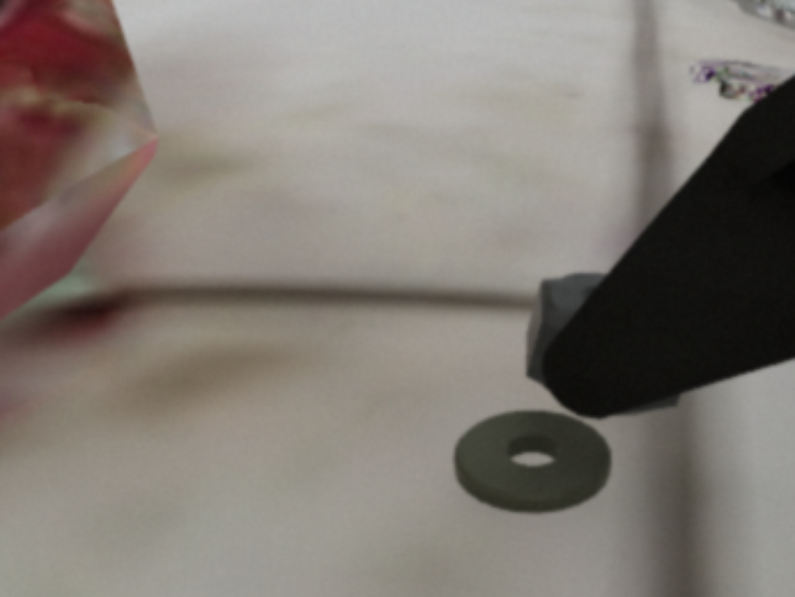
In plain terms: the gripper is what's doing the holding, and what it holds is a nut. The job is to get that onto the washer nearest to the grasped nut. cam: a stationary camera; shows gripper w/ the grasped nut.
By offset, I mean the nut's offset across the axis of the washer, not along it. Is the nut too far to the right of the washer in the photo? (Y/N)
Y
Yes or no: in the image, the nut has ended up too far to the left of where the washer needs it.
No
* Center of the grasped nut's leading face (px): [597, 375]
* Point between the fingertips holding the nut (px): [580, 365]
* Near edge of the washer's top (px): [528, 497]
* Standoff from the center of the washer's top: 6.9 mm
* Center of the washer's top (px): [533, 449]
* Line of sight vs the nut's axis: 60.2 deg
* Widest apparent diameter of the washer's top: 158 px
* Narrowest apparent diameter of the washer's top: 89 px
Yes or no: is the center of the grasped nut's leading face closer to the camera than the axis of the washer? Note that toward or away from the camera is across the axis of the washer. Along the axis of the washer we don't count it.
No
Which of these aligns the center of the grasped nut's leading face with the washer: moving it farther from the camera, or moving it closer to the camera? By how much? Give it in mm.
Closer, 3.5 mm
